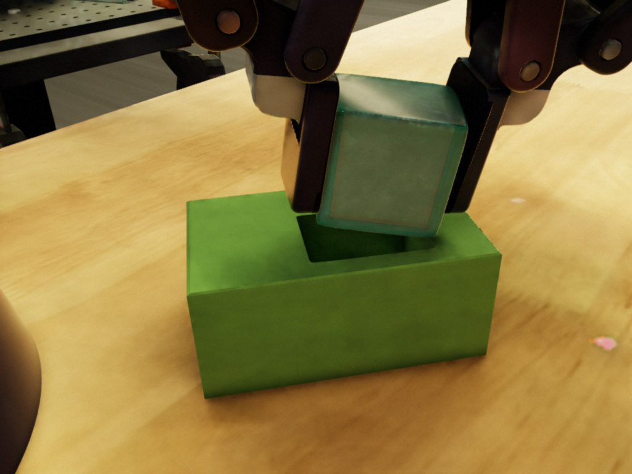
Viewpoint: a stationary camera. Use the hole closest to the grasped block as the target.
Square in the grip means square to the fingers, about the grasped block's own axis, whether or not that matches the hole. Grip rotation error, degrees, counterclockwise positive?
-10.8°

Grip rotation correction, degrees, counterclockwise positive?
+10.8°

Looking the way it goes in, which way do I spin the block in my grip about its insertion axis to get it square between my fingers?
Counterclockwise

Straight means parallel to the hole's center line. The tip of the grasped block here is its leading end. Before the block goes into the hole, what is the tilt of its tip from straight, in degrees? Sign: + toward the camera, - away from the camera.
-6.5°

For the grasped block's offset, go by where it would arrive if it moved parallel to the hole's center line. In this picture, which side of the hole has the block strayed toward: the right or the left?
It has strayed toward the right.

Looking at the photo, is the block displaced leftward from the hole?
No

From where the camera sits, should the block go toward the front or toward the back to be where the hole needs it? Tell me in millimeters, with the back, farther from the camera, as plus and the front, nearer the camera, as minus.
-2.1 mm

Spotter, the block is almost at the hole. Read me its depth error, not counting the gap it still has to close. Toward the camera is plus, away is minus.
-2.1 mm

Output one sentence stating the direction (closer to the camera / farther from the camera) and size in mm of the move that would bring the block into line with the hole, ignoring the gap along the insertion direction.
Move it 2.1 mm closer to the camera.

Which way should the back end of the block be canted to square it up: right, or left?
It should be canted left.

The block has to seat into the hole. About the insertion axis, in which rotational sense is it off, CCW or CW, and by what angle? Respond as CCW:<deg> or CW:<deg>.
CW:10.4
